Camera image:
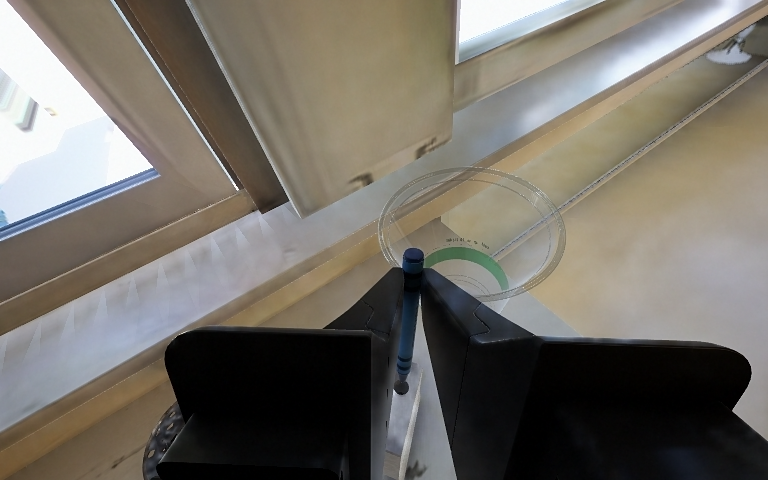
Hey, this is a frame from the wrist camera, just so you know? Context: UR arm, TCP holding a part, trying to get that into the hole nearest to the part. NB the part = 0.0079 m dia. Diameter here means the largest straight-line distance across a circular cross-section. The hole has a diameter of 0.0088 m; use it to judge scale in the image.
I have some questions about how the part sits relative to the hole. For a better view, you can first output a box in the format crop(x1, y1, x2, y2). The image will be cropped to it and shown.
crop(360, 330, 460, 430)
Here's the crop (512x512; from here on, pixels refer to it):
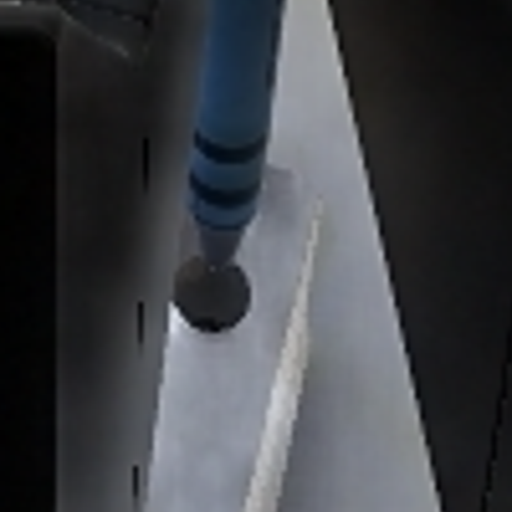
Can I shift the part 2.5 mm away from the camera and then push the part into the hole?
Yes. It's already straight, so go ahead.
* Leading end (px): (217, 255)
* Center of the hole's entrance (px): (211, 292)
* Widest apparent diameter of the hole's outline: 81 px
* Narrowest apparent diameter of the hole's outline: 76 px
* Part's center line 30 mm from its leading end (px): (233, 81)
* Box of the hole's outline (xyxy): [172, 254, 251, 332]
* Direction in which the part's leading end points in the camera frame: [-0.01, 0.82, 0.57]
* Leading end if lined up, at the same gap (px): (216, 232)
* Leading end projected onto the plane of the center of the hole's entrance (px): (212, 315)
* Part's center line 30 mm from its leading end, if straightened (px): (232, 75)
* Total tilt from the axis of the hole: 1 deg
